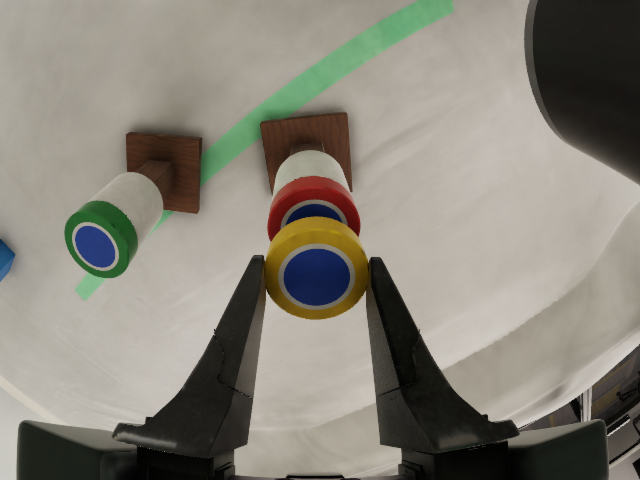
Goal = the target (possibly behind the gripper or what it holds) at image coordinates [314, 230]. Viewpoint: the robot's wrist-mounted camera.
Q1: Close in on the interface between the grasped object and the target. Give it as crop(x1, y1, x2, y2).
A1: crop(230, 130, 410, 310)
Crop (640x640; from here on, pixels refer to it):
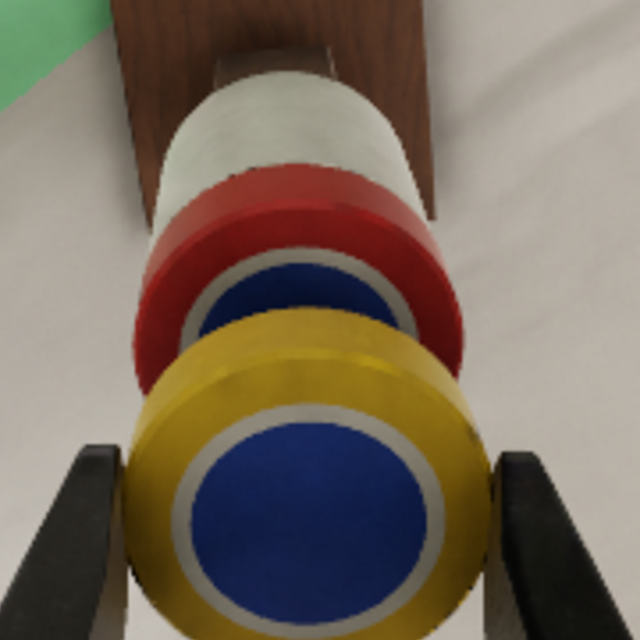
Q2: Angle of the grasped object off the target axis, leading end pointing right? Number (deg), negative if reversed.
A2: 1
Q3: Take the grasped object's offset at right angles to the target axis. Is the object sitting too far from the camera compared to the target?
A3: Yes
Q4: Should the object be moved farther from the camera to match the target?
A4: No
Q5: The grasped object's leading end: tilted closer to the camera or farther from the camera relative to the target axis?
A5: farther
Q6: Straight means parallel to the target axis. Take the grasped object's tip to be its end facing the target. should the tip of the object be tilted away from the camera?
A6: no
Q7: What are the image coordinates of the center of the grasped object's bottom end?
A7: (305, 470)
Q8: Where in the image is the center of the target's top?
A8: (299, 356)
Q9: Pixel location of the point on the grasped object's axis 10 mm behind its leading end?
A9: (308, 514)
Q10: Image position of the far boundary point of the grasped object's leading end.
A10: (317, 613)
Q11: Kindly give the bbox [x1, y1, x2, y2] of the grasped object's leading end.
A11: [130, 305, 478, 614]
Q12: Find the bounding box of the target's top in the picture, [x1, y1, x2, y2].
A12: [131, 201, 464, 491]
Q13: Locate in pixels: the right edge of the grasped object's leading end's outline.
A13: (479, 456)
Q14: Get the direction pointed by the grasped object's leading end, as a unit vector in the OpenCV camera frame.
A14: [-0.04, -0.41, 0.91]
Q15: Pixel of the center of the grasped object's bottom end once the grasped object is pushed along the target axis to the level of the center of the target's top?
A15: (300, 410)
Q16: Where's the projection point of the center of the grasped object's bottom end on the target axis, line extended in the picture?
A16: (304, 414)
